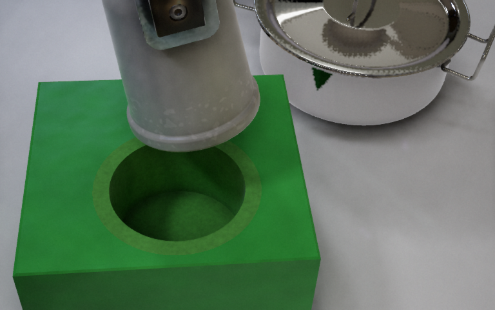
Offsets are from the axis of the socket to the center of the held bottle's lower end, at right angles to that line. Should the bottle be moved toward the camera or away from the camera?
toward the camera
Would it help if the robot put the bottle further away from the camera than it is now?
No
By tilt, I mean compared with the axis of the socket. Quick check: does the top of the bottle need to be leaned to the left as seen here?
No.
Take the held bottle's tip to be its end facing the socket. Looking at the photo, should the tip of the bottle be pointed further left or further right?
It should be pointed further left.
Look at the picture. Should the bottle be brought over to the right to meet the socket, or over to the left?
left
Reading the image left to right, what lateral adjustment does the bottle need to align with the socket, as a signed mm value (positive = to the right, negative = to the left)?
-6.5 mm
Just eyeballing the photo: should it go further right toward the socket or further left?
It should go further left.
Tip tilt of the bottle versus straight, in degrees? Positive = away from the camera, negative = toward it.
-6°
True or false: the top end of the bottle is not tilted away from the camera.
False
